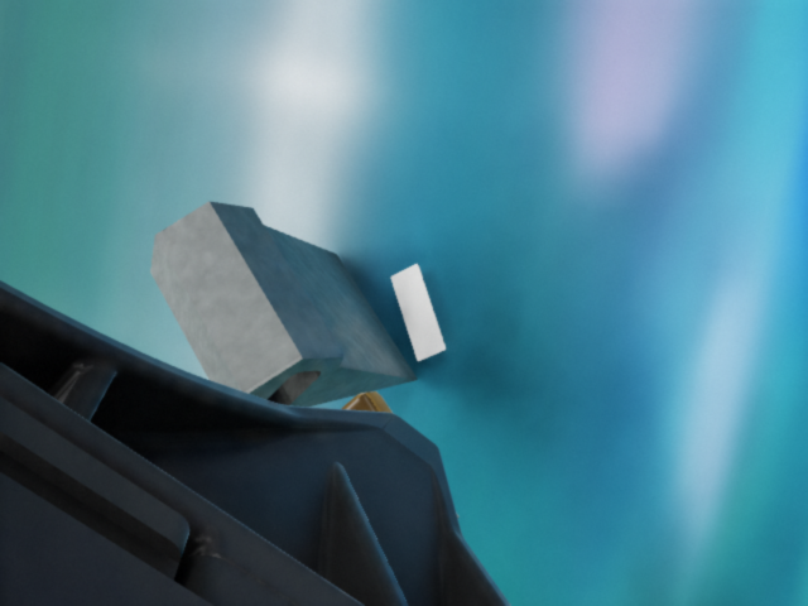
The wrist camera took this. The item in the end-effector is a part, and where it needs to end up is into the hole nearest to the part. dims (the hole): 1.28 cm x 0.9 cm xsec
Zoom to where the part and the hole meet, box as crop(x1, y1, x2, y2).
crop(210, 270, 410, 470)
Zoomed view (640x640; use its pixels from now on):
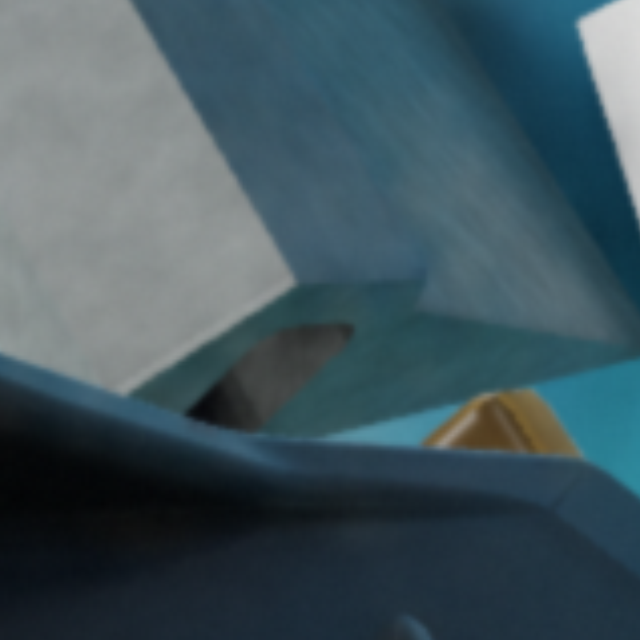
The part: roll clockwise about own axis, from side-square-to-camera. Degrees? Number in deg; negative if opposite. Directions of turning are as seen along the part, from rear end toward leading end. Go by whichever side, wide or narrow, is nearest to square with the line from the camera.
-26
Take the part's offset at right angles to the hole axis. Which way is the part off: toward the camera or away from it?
Toward the camera, 2.7 mm.
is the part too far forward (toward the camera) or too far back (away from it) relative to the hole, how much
too far forward, 2.7 mm
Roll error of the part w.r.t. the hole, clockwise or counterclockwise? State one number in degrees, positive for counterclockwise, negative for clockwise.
-6
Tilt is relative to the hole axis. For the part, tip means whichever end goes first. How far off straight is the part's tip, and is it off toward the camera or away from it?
4°, toward the camera
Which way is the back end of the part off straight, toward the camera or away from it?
Away from the camera, by 4°.
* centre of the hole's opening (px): (256, 389)
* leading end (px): (452, 429)
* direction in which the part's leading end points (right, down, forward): [-0.55, -0.78, 0.30]
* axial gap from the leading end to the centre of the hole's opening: 9.3 mm
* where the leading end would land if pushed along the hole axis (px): (374, 299)
